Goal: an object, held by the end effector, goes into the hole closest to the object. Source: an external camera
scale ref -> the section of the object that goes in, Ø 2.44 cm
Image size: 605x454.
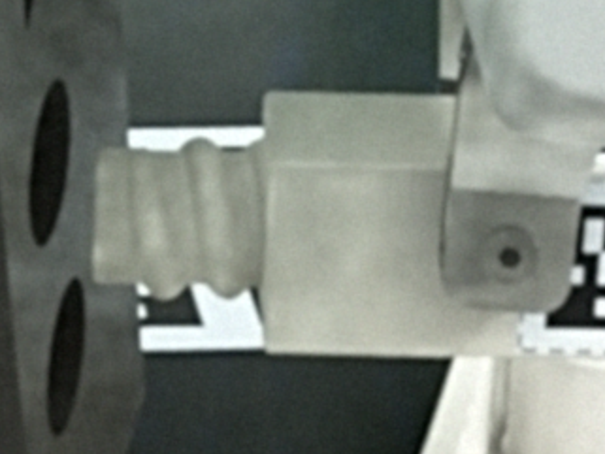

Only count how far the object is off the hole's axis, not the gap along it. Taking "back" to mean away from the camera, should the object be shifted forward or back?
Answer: forward
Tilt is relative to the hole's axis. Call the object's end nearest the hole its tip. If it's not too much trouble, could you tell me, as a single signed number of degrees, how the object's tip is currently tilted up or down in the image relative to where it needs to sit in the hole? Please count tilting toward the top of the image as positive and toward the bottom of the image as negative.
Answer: -4.8°
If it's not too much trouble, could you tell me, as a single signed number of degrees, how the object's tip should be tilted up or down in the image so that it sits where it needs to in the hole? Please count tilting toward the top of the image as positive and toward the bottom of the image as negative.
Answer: +4.8°
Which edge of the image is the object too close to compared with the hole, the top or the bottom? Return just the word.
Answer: bottom
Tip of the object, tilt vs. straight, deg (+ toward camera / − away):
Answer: 11.1°
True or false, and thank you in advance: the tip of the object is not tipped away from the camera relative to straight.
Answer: True
